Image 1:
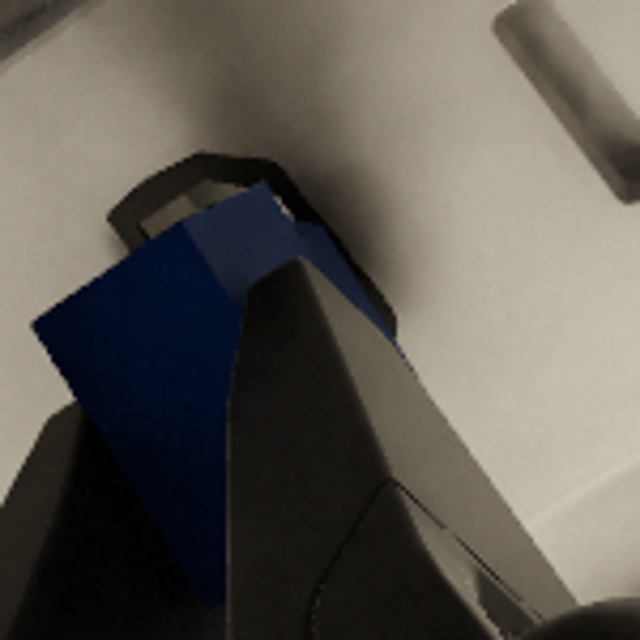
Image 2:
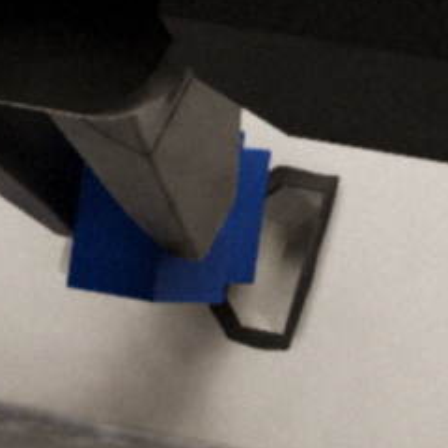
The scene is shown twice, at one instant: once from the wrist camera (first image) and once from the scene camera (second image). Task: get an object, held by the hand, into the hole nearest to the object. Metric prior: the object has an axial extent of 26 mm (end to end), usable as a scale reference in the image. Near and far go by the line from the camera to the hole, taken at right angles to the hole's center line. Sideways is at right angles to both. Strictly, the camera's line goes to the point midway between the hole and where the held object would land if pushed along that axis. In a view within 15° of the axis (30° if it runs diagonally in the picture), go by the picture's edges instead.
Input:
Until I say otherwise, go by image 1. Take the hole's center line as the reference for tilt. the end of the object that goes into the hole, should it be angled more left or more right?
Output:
left
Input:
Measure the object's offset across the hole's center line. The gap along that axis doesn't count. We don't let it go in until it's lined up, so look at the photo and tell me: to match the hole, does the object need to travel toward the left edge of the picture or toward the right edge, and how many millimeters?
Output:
Toward the left edge, 4.9 mm
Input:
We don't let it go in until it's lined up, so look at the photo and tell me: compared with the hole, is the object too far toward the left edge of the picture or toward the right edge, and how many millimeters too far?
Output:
Toward the right edge, 4.9 mm
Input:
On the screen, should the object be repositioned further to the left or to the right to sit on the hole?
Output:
It should be repositioned further to the left.
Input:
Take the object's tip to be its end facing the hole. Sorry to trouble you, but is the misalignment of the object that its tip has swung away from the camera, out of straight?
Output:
Yes
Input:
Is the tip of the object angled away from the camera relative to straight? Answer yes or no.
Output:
yes
